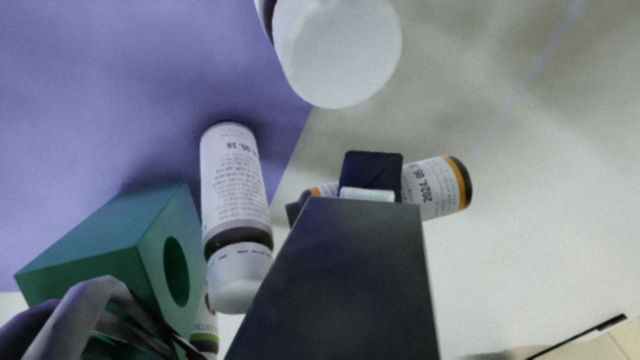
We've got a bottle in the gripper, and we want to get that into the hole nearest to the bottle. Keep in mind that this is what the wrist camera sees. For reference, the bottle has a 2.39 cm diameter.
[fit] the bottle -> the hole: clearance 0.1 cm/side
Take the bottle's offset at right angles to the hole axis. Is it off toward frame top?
Yes
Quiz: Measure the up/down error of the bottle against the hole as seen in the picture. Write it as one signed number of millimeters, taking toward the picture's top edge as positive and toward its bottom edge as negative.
+6.5 mm
